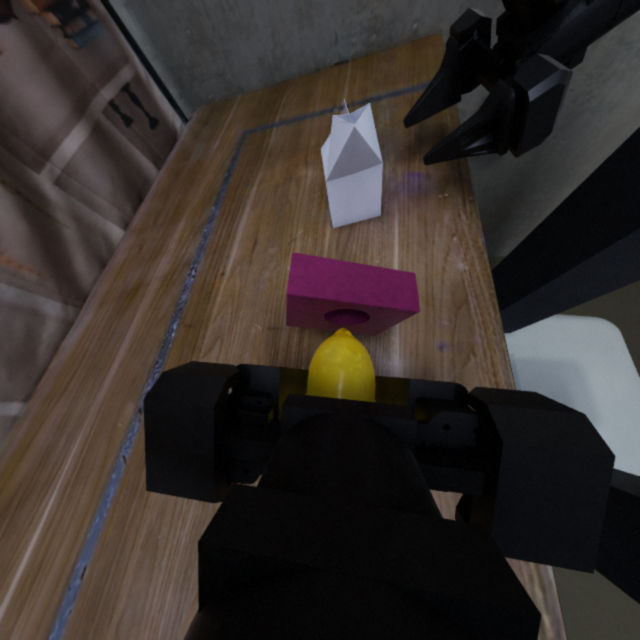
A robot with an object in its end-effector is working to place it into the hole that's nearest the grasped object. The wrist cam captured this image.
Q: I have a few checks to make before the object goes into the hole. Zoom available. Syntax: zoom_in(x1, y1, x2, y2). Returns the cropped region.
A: zoom_in(290, 270, 450, 430)
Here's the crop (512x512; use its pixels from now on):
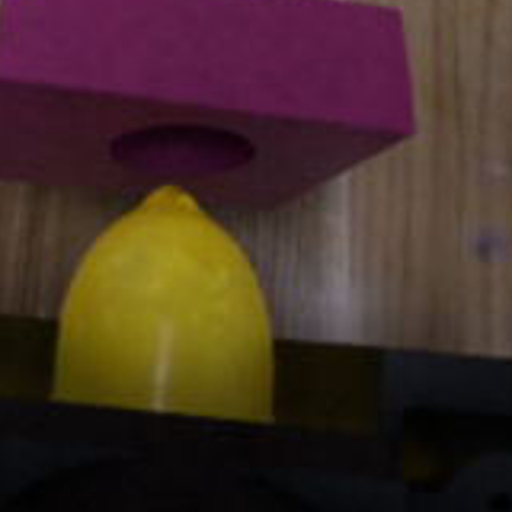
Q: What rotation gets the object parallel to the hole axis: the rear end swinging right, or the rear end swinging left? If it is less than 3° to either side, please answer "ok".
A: ok
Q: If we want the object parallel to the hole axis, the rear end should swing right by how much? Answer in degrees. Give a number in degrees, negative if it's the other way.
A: 1
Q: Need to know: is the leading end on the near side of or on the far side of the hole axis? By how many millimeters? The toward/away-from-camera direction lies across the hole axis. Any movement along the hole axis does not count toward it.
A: Can't tell exactly from this view: somewhere between 8 mm to the near side and 4 mm to the far side. I'd look again from closer, or from another side.
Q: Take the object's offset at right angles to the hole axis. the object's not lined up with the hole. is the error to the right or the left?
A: to the left
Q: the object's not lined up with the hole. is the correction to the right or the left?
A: to the right
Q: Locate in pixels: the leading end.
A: [170, 185]
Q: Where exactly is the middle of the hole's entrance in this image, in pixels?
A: [181, 153]
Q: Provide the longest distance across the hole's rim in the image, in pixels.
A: 145 px
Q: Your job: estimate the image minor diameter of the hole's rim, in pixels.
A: 51 px
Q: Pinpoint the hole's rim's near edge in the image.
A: [182, 124]
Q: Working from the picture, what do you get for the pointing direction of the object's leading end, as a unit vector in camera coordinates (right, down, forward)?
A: [0.08, -0.95, 0.31]
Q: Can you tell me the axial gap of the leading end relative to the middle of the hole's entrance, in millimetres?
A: 12 mm
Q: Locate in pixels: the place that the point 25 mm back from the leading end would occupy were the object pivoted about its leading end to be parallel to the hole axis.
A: [168, 269]
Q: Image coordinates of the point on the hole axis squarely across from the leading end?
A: [180, 189]
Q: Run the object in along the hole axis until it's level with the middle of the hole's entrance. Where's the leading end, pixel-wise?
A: [171, 148]
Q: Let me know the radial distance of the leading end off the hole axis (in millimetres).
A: 5 mm
